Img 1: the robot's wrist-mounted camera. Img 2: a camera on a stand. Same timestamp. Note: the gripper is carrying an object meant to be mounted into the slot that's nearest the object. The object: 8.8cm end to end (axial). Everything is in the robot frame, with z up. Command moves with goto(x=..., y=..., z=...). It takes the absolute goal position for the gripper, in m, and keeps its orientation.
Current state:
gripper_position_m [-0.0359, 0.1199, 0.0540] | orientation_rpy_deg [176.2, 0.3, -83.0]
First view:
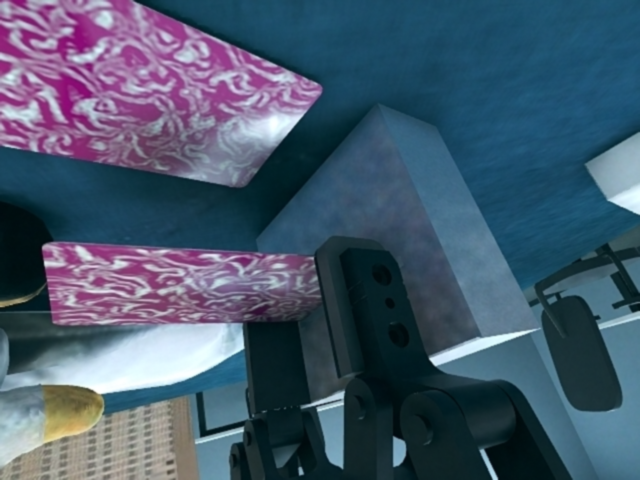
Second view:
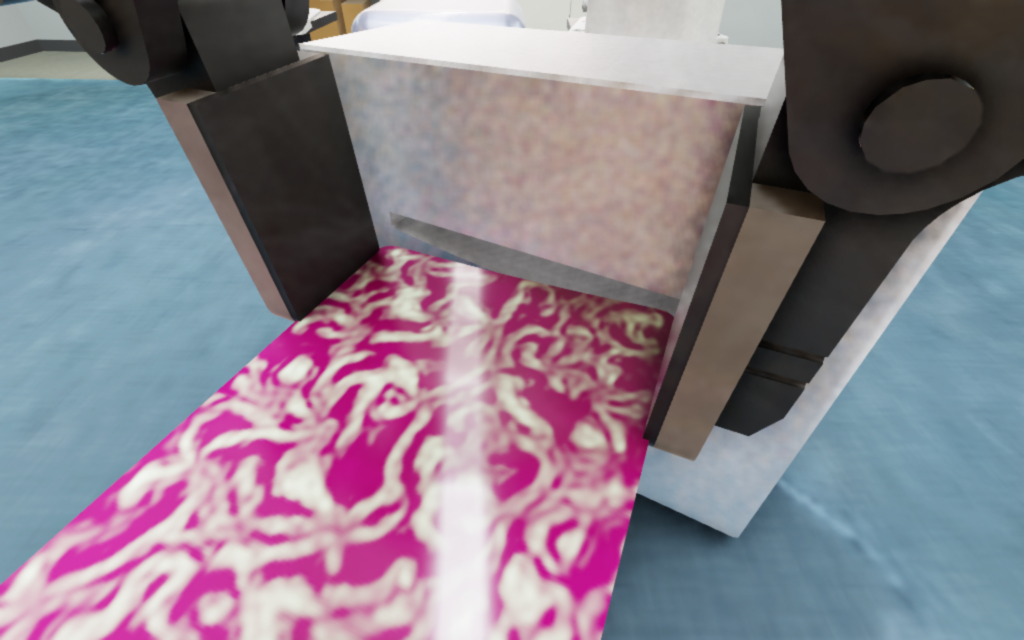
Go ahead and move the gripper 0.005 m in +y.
goto(x=-0.0359, y=0.1249, z=0.0540)
